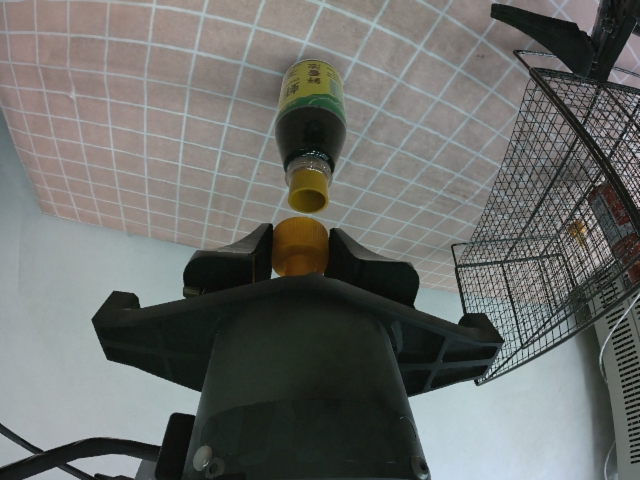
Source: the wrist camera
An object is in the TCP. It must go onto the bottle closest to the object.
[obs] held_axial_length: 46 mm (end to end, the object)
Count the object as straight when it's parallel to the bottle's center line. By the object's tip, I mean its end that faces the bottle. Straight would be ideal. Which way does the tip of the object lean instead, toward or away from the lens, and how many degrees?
Away from the lens, 13°
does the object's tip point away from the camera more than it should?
yes
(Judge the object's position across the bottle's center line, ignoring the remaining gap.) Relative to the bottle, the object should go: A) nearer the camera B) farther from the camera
B
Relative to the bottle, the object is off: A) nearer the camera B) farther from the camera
A
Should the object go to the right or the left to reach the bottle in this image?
The right
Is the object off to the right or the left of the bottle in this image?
The left
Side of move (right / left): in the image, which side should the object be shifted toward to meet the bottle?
Right
